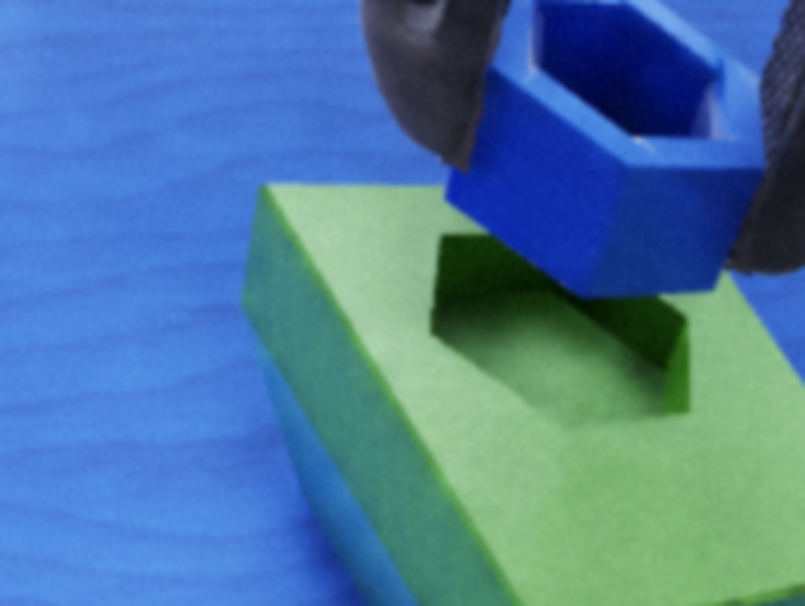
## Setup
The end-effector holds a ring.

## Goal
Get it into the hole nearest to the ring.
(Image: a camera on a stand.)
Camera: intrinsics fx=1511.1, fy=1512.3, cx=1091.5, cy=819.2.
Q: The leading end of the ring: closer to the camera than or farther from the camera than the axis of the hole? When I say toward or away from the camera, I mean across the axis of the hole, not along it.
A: closer
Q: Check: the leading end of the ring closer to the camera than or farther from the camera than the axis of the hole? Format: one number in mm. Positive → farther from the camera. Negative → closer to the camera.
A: -6.3
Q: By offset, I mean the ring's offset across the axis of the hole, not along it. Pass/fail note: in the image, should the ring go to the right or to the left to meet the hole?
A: To the right
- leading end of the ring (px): [585, 202]
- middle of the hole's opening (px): [567, 325]
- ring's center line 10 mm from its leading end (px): [623, 92]
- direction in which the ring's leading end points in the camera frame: [-0.50, 0.52, 0.69]
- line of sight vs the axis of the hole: 51 degrees
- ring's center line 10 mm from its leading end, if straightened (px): [624, 92]
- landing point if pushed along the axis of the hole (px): [530, 360]
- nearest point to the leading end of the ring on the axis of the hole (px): [623, 169]
